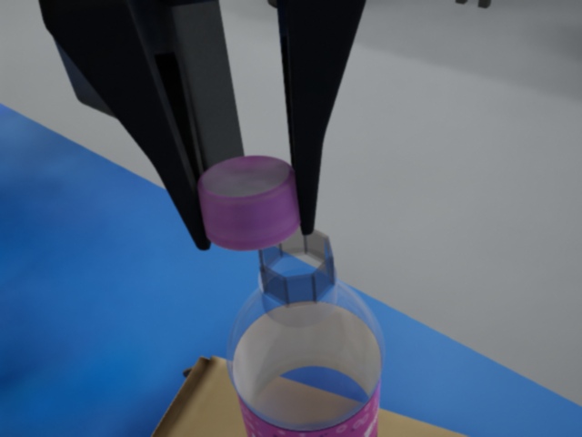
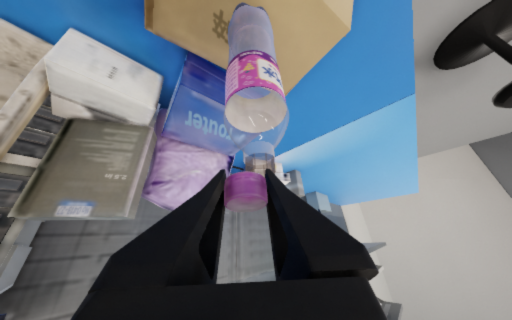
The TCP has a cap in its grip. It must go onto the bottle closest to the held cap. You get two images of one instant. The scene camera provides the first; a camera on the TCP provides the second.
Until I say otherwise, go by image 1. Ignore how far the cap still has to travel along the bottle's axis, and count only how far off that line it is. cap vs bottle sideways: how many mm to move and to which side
11.8 mm, right
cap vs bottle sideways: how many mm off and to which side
11.8 mm, left
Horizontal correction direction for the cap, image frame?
right
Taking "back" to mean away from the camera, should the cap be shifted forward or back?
forward
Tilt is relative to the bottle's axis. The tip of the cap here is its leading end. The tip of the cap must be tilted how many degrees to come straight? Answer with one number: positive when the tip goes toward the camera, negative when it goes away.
-11°
